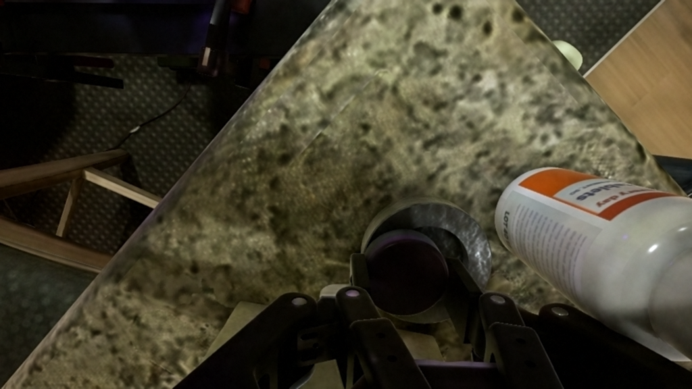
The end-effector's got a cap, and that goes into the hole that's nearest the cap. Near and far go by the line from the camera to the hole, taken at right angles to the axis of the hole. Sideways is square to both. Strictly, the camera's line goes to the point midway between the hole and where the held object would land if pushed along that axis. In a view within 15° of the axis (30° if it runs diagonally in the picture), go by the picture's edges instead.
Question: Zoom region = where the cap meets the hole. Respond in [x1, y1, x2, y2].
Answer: [300, 179, 510, 389]
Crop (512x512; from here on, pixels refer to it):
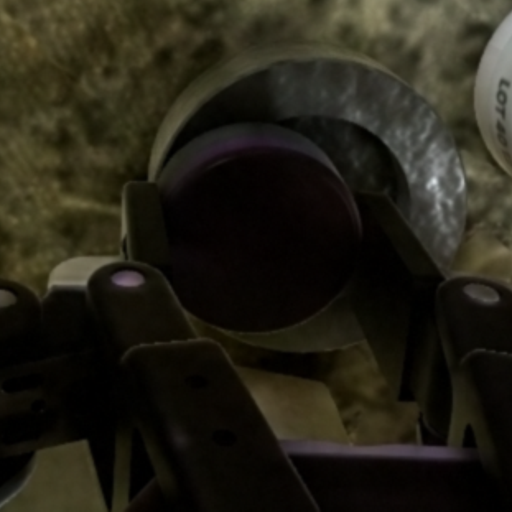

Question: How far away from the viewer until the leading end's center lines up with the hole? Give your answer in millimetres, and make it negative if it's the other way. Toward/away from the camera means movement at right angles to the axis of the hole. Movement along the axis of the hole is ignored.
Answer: 5.8

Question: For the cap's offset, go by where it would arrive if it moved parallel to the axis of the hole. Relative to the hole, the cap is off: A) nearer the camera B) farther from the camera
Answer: A
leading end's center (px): (246,212)
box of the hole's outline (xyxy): [208, 115, 410, 303]
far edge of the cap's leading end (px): (282,290)
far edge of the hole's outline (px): (345,296)
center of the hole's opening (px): (309,211)

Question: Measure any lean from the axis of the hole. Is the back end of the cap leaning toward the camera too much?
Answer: No

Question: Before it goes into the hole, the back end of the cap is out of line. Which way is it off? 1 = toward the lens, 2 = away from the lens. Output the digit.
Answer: 2
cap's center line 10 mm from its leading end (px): (255,236)
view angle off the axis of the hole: 27°
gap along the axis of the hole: 1.4 mm
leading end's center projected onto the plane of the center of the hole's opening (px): (245,209)
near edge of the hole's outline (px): (271,123)
